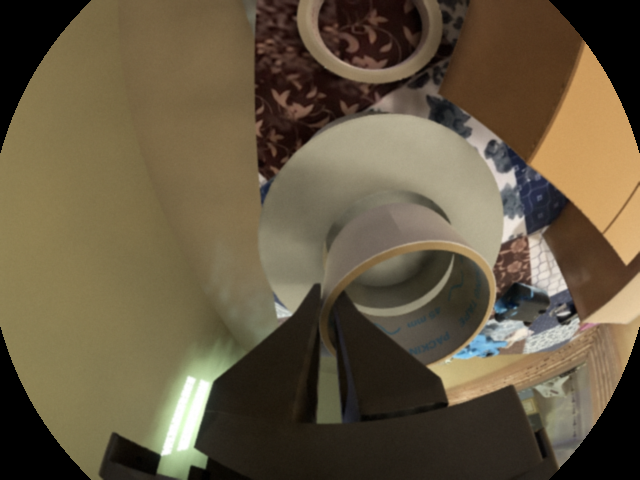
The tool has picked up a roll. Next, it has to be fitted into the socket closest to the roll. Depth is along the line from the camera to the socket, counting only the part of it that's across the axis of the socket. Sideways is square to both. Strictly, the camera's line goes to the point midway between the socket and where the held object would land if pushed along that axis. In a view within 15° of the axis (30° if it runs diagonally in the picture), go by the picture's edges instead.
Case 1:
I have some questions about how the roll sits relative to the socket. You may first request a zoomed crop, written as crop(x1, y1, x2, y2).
crop(240, 150, 470, 380)
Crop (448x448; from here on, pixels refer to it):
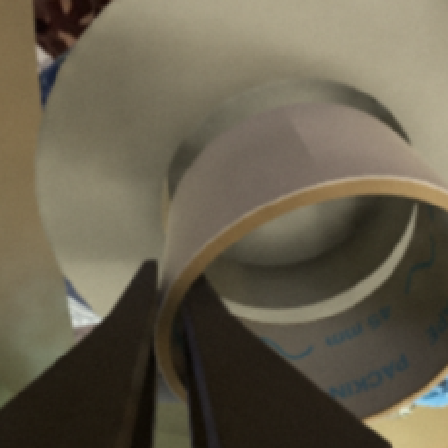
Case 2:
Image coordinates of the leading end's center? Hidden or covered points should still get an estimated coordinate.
[303, 234]
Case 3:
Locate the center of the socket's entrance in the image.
[295, 210]
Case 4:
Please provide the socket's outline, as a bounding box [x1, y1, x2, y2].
[161, 78, 417, 308]
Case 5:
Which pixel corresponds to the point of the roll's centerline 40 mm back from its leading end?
[333, 327]
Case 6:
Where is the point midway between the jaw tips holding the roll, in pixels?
[169, 277]
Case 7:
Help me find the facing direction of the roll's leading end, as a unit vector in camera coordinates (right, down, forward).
[0.09, -0.43, 0.90]
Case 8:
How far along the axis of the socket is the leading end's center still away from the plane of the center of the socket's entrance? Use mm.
7.6 mm
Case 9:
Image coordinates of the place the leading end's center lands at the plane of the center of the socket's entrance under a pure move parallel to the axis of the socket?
[298, 221]
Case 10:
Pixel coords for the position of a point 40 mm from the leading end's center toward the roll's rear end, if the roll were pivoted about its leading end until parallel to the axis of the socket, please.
[333, 329]
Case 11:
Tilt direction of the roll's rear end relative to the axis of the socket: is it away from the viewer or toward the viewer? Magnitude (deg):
Toward, 1°
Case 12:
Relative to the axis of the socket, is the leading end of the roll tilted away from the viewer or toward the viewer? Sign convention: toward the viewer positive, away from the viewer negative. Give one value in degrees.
-1
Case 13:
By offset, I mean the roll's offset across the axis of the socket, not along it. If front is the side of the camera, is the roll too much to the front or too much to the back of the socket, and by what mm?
Too much to the back, 4.2 mm.
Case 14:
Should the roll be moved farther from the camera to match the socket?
No
